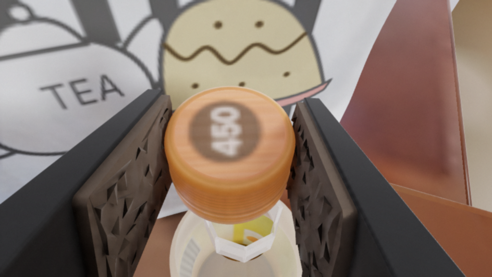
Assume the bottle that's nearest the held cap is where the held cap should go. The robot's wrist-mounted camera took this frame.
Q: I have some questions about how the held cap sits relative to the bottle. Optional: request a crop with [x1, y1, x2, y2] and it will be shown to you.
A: [130, 77, 330, 277]
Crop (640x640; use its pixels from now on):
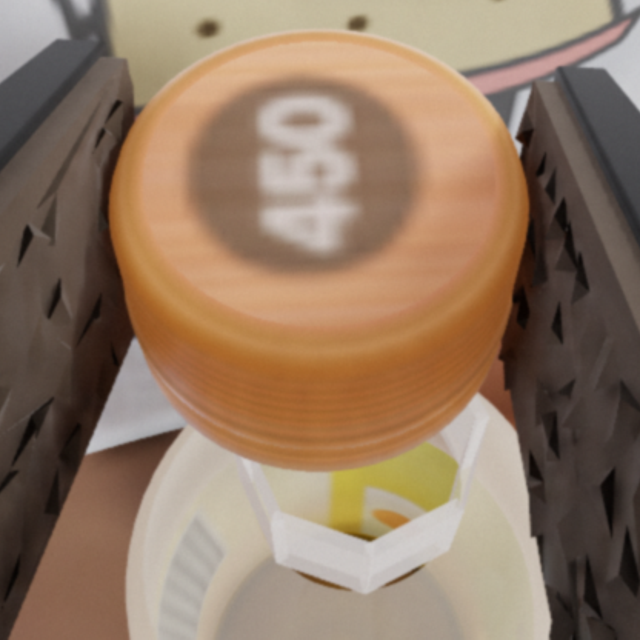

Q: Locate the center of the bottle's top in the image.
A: (361, 424)

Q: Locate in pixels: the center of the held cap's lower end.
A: (321, 296)

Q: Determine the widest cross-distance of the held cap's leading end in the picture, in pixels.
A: 363 px

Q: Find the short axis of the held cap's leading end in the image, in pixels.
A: 319 px

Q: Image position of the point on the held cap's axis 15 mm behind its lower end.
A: (320, 199)

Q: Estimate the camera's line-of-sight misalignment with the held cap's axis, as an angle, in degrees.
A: 29.2°

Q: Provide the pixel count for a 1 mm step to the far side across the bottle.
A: 9.3

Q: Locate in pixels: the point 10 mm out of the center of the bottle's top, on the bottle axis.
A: (364, 384)

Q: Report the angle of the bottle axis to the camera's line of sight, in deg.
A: 21.3°

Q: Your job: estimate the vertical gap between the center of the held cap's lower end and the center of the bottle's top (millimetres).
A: 19.9 mm

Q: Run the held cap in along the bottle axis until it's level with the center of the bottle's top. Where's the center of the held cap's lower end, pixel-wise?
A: (321, 387)

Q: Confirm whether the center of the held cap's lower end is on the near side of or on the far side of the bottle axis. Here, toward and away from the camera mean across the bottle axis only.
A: Far side

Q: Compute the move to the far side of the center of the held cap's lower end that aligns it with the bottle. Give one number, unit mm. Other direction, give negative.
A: -3.8

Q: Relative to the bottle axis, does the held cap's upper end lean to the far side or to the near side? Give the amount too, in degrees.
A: Far side, 0.8°

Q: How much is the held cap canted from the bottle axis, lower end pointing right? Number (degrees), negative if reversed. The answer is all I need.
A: 0.3

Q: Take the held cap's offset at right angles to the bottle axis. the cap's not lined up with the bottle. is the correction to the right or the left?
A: to the right

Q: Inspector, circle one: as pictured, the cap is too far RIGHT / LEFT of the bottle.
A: Left
